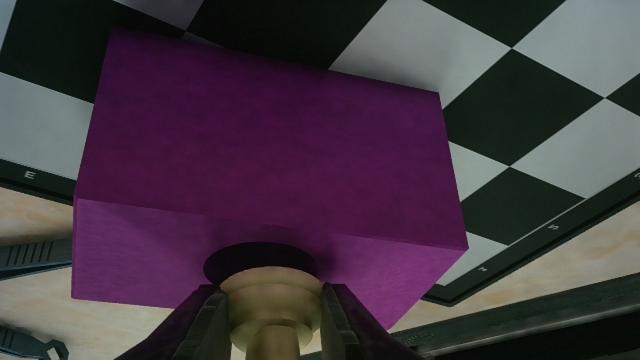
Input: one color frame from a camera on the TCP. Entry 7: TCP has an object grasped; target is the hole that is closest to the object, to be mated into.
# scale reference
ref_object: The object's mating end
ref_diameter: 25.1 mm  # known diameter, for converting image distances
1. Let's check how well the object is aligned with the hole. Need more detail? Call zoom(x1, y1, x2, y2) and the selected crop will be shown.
zoom(130, 90, 400, 360)
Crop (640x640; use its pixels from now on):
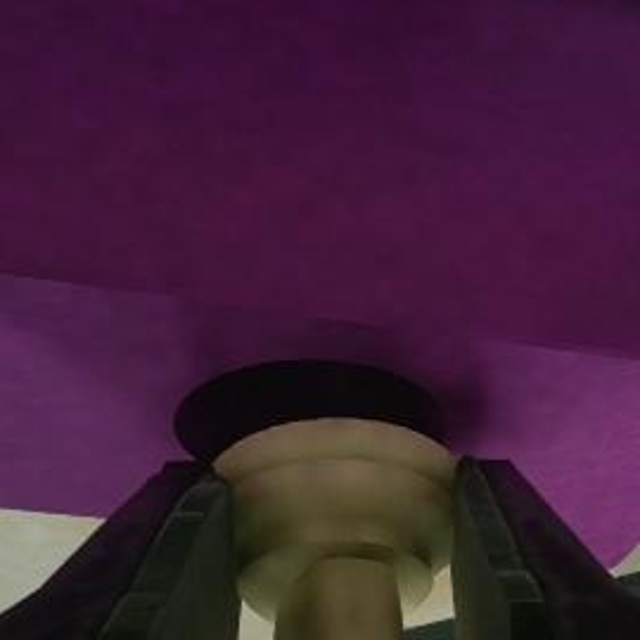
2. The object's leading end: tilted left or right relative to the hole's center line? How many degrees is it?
left, 1 degree
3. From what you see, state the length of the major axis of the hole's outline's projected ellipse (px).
273 px
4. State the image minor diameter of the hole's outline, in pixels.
129 px
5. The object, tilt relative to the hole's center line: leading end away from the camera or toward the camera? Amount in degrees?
away, 3 degrees
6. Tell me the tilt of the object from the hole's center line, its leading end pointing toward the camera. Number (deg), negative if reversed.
-3
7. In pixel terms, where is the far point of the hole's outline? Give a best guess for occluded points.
[311, 489]
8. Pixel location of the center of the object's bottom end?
[335, 483]
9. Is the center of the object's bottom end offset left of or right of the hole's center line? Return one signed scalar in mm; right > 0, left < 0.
2.4
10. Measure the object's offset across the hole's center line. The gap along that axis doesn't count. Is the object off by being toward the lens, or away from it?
Away from the lens, 1.6 mm.
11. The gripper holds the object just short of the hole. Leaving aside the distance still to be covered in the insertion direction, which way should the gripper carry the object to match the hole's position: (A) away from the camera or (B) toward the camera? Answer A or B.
B
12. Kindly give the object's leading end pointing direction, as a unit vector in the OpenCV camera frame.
[-0.05, -0.78, 0.62]
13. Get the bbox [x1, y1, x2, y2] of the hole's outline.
[173, 359, 447, 489]
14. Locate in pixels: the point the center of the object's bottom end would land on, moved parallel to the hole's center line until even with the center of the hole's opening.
[336, 436]
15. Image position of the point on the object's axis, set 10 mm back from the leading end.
[335, 579]
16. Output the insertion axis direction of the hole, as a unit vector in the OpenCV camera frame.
[-0.03, -0.81, 0.59]
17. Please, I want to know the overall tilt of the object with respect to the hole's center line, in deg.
3 degrees
